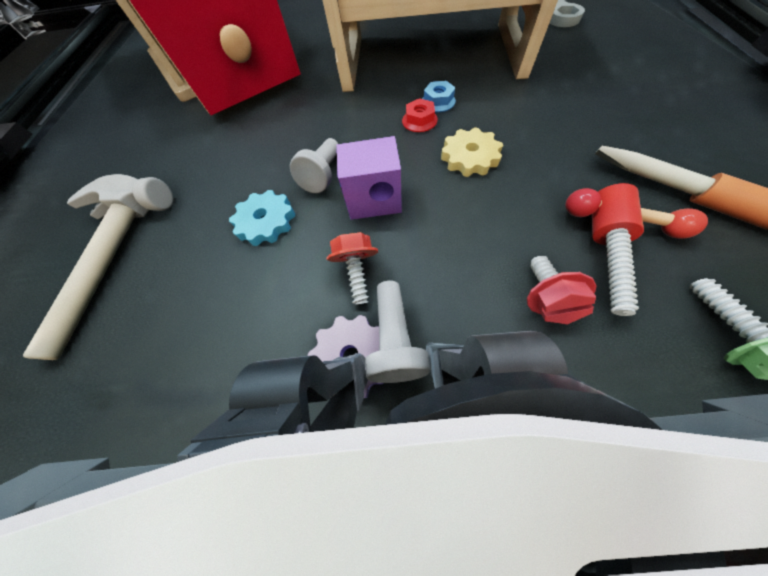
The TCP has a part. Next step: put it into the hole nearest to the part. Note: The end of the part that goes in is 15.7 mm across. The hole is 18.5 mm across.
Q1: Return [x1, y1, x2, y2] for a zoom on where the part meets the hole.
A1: [300, 140, 550, 390]
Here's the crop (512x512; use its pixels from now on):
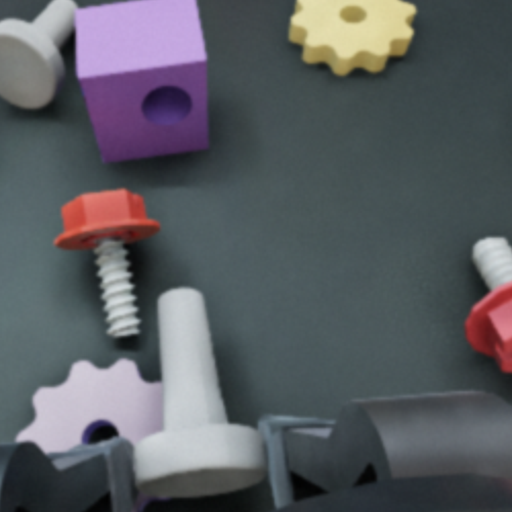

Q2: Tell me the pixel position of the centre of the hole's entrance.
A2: (166, 106)

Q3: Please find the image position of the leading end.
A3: (180, 300)

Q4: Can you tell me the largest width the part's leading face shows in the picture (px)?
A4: 47 px

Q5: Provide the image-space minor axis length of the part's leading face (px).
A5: 24 px

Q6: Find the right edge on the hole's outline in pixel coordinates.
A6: (192, 102)

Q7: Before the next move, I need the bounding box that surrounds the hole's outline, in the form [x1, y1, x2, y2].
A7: [141, 85, 191, 125]

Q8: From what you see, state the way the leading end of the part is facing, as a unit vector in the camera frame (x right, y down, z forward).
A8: [-0.09, -0.85, 0.52]

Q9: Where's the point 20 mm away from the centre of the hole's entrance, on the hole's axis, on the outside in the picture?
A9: (172, 148)

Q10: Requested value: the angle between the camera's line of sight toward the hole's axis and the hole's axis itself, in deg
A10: 44 degrees

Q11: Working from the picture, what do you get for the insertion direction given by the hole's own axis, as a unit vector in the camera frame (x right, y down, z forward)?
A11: [-0.10, -0.90, 0.42]

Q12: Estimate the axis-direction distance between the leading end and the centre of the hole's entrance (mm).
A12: 76.1 mm

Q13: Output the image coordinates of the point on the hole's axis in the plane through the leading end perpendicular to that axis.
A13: (191, 292)

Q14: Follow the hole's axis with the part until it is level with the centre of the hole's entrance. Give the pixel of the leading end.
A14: (157, 116)

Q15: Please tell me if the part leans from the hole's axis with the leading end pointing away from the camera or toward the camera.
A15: away

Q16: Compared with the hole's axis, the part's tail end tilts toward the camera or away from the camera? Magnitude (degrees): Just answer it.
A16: toward, 7 degrees

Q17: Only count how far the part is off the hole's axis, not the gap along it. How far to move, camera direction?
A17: 4.1 mm toward the camera.

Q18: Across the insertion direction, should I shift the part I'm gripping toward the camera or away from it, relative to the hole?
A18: I should shift it toward the camera.

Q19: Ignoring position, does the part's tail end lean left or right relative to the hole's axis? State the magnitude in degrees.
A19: 0 degrees

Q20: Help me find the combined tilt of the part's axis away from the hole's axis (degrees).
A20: 7 degrees
